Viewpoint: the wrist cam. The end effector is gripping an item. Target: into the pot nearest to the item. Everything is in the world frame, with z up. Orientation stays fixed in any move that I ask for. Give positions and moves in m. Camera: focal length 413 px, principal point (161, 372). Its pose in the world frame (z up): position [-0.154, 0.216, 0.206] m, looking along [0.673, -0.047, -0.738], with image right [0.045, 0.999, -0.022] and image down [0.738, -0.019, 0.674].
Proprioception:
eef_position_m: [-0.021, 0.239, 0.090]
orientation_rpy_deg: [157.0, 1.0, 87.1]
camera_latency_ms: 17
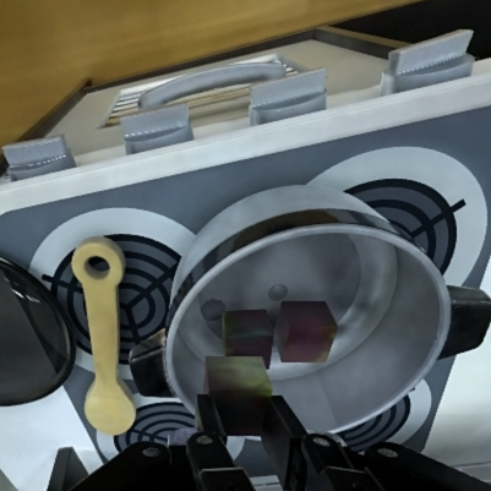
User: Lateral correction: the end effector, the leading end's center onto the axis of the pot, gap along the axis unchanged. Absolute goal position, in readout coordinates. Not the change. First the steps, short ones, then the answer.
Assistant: Now at [-0.021, 0.239, 0.090]
Move by [-0.007, 0.032, 0.000]
x: -0.021 - 0.007 = -0.028
y: 0.239 + 0.032 = 0.271
z: 0.090 + 0.000 = 0.090
Answer: [-0.028, 0.271, 0.090]
